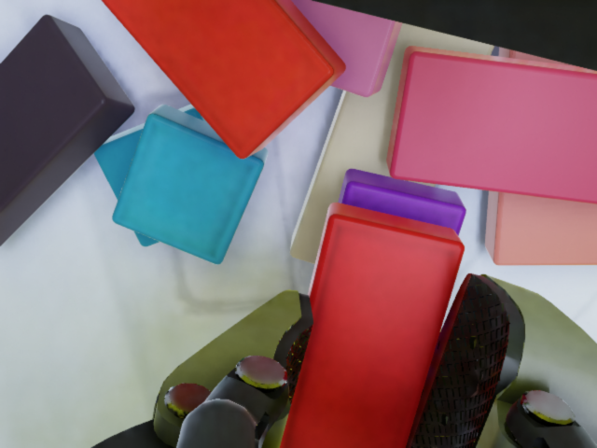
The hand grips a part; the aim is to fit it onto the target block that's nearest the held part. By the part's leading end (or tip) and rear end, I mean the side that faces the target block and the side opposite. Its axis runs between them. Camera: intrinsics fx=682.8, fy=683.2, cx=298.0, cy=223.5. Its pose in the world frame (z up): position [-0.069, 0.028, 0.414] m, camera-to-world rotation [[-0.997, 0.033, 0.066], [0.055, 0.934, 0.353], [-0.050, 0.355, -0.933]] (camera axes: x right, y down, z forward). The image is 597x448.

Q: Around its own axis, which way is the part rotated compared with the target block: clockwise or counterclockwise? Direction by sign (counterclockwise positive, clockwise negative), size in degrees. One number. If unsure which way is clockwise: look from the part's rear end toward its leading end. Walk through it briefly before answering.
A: Across its leading end, its midline runs from x=301, y=320 to x=422, y=347
Matched to the target block, that would run from x=301, y=319 to x=422, y=347
So it's rolled about 0°
So: 0
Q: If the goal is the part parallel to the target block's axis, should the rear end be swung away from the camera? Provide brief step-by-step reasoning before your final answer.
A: Leading end at x=361, y=333
10 mm back along its center line: x=363, y=352
If it were straight, that would be at x=363, y=356
The difference has a component of 4.1 px towards the camera
At about 3.91 px/mm, that's 4.1 / 3.91 = 1.0 mm
Its rear end leans asin(1.0 / 10) = 6° that way, so its leading end points away from the camera
So: Yes
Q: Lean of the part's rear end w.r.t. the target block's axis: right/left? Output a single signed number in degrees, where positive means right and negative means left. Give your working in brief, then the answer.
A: Leading end at x=361, y=333
10 mm back along its center line: x=363, y=352
If it were straight, that would be at x=363, y=356
The difference has a component of 0.6 px right
At about 4.51 px/mm, that's 0.6 / 4.51 = 0.1 mm
Its rear end leans asin(0.1 / 10) = 1° that way, so its leading end points left
So: 1
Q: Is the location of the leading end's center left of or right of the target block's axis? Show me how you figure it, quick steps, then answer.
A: Leading end at x=361, y=333, target block at x=376, y=304
Gap along the axis ≈ 11.4 mm
Pushed straight on, it lands at x=360, y=310
Its miss has a component of 16.4 px left
Scale that way ≈ 4.0 px/mm
Offset = 16.4 / 4.0 = 4.1 mm
So: Left
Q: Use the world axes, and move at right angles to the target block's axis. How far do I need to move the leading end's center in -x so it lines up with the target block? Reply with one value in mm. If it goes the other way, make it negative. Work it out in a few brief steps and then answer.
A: Move right ≈ 4.1 mm, along [-1.00, -0.07, 0.00]
Move away from the camera ≈ -1.2 mm, along [-0.07, 1.00, 0.00]
x: 4.1 × -1.0 + -1.2 × -0.07 = -4.0 mm
So: 4.0
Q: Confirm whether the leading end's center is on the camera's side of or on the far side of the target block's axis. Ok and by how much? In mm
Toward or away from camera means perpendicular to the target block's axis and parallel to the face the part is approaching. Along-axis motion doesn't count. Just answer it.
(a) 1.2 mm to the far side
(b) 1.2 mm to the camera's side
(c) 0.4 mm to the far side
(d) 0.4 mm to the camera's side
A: a
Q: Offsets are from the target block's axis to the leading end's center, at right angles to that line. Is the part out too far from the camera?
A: Yes
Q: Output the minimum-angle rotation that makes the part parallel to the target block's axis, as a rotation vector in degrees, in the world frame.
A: [-6, 0, 0]
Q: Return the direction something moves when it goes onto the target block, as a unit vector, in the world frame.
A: [0.00, 0.00, -1.00]
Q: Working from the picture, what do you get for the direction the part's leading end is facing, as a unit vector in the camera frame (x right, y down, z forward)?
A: [0.05, -0.26, 0.97]
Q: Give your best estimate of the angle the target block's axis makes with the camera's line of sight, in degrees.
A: 28
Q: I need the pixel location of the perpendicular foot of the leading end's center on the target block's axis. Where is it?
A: x=378, y=327
